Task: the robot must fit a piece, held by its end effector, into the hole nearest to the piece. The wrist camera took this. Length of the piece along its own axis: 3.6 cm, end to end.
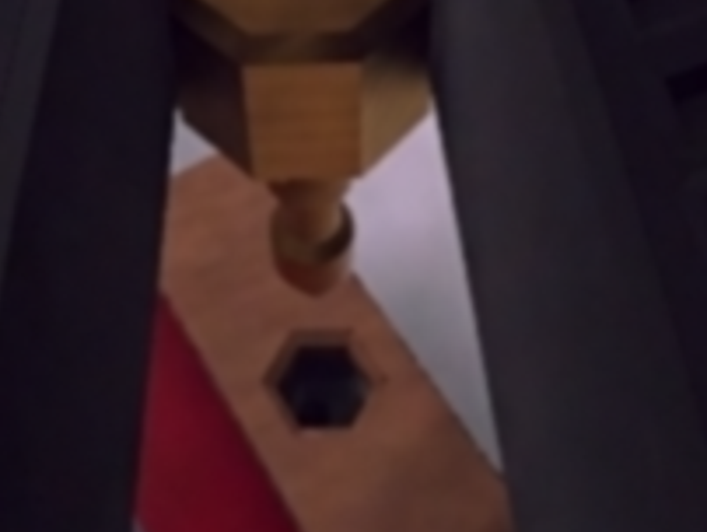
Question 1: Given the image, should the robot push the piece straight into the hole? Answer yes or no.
Yes. It's lined up and straight, so slide it straight in.
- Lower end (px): (315, 282)
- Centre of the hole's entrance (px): (324, 380)
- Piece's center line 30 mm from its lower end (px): (299, 20)
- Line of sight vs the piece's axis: 29.6°

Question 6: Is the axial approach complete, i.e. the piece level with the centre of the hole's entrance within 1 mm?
No
